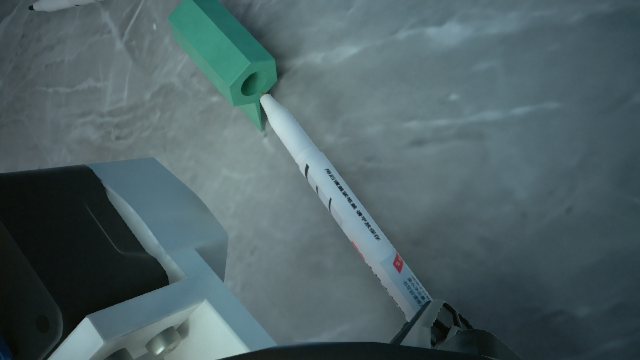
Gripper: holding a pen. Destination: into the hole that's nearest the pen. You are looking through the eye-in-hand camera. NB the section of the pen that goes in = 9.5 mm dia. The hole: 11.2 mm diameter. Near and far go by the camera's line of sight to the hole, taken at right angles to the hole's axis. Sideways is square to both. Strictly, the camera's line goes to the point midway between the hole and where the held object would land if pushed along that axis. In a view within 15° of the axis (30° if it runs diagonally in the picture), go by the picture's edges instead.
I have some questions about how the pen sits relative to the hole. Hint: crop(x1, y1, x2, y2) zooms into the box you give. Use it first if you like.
crop(210, 50, 350, 190)
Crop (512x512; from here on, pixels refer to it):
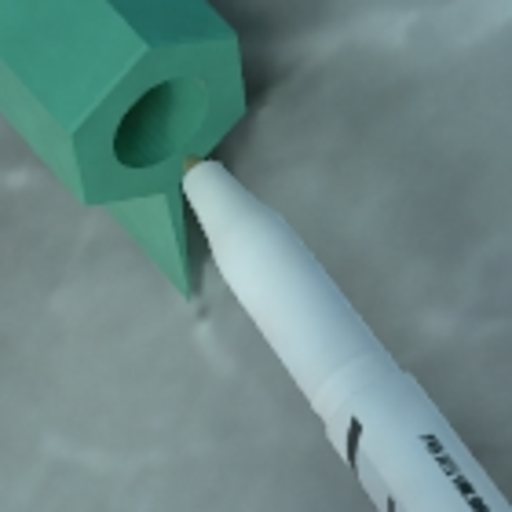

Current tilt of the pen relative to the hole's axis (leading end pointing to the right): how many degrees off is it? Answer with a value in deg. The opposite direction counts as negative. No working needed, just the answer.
6

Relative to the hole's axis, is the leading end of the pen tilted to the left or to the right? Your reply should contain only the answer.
right

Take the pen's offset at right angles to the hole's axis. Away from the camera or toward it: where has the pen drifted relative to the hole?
Away from it

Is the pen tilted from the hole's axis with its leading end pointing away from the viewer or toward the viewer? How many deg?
5 degrees toward
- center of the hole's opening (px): (161, 122)
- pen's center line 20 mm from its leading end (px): (298, 308)
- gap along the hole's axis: 3.3 mm
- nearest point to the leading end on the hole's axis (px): (180, 143)
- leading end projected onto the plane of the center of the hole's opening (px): (168, 136)
